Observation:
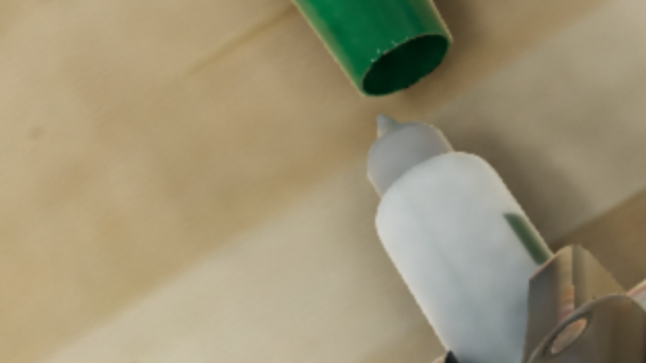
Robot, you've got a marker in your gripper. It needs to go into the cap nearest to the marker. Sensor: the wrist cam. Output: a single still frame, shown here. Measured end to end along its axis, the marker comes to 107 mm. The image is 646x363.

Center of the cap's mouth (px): (405, 65)
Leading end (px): (380, 116)
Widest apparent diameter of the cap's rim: 97 px
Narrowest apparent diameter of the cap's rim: 40 px
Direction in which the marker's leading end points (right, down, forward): [-0.52, -0.72, 0.47]
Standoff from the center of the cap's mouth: 4.6 mm
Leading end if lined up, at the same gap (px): (421, 91)
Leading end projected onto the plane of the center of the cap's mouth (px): (364, 90)
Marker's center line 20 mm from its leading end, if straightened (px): (452, 234)
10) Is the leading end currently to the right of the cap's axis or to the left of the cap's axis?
Left
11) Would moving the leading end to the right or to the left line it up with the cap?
Right
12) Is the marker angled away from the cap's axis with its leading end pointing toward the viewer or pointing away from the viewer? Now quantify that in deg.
13.8 degrees away
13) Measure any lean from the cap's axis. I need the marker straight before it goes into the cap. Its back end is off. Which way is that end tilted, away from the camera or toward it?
Toward the camera.
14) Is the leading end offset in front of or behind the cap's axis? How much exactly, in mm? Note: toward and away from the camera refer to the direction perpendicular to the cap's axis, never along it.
0.3 mm behind
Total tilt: 13.9 degrees
